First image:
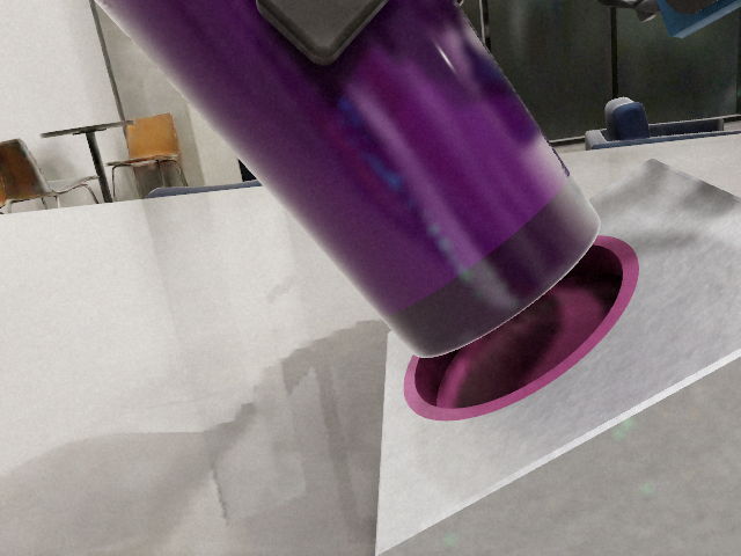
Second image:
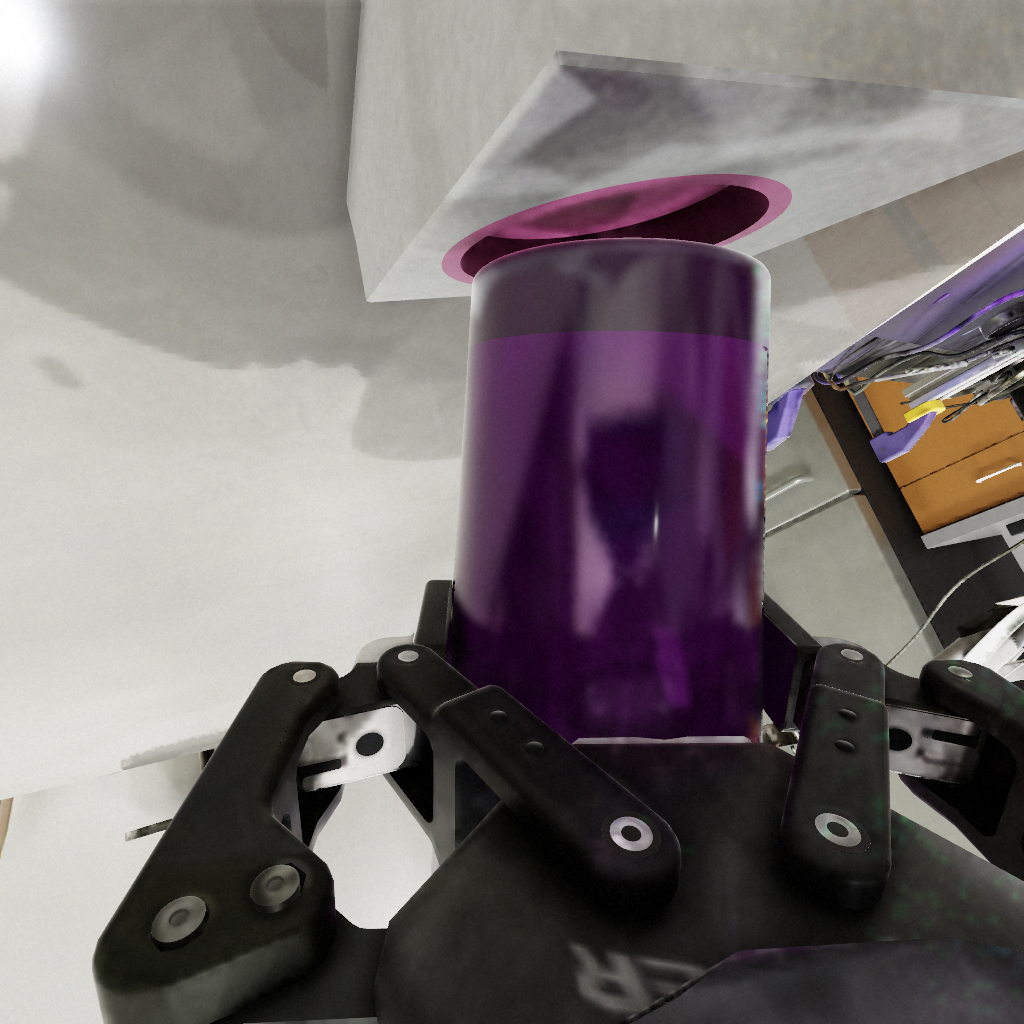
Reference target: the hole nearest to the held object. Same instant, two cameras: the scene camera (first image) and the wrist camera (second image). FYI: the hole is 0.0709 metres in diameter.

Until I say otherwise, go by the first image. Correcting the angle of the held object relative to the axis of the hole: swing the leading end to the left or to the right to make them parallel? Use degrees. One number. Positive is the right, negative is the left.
-1
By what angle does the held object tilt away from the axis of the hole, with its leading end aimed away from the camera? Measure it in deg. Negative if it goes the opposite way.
-10
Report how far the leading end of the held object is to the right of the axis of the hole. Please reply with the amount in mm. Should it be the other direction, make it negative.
4
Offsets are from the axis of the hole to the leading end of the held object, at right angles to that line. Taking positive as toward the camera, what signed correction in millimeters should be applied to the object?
+1 mm
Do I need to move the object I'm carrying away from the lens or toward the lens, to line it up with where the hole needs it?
I need to move it toward the lens.
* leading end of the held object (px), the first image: (503, 288)
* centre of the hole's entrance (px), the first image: (509, 320)
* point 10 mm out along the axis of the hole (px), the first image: (491, 295)
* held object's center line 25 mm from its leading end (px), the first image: (452, 222)
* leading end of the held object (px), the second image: (616, 280)
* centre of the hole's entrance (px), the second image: (607, 244)
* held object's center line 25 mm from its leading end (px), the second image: (611, 389)
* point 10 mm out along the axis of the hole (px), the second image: (612, 288)
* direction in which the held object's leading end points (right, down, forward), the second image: [0.03, -0.99, -0.13]
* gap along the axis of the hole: 9 mm
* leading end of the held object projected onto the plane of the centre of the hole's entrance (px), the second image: (611, 239)
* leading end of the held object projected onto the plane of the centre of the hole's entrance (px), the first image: (520, 311)
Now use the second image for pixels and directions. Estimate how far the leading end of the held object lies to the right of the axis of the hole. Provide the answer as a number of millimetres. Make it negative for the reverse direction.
1
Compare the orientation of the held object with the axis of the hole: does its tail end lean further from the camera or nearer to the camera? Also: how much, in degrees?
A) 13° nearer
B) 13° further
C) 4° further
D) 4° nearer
D
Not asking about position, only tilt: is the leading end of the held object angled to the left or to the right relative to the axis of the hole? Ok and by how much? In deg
right, 9°
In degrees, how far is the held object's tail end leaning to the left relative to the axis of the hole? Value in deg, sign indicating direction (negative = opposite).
9
